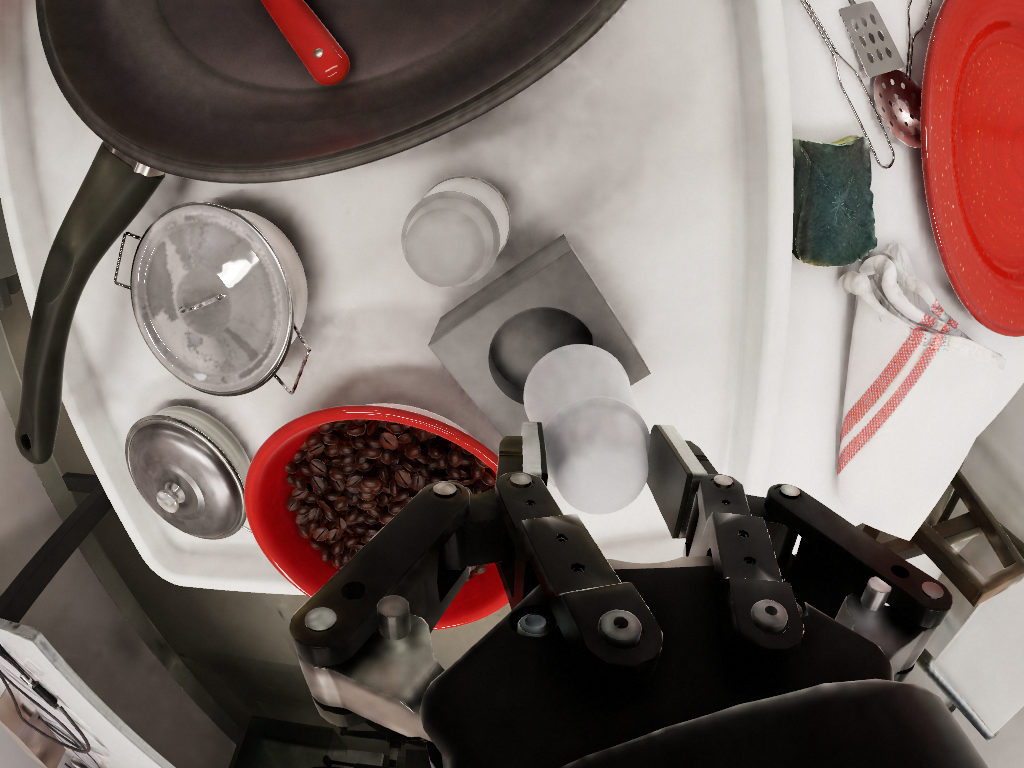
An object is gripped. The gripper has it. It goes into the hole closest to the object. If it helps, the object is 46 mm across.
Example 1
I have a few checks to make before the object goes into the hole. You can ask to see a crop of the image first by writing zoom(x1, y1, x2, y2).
zoom(390, 200, 730, 540)
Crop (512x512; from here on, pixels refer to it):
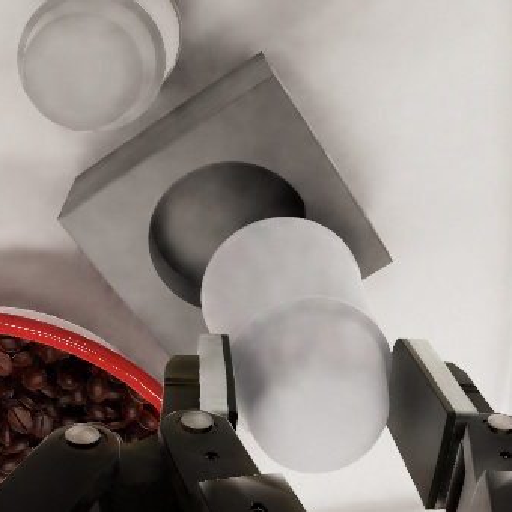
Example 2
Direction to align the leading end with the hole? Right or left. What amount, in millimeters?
Left, 12.0 mm
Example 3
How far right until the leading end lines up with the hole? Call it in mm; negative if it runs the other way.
-12.0
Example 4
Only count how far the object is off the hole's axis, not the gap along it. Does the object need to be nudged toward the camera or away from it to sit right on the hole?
Toward it
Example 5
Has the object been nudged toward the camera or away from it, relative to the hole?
Away from it
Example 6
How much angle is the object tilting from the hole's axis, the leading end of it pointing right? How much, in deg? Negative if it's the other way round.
-2.0
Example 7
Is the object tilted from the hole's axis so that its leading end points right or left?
Left
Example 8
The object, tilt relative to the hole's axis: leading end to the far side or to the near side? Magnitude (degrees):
Far side, 4.8°
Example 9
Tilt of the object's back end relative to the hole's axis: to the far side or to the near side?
Near side
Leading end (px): (281, 294)
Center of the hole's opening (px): (230, 240)
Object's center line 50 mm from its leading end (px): (309, 377)
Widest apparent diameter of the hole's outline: 164 px
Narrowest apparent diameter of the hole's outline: 150 px
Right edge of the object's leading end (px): (360, 279)
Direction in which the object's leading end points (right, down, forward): [-0.01, -0.35, 0.94]
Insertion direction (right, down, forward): [0.01, -0.43, 0.90]
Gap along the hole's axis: 13.7 mm
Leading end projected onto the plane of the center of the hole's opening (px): (277, 273)
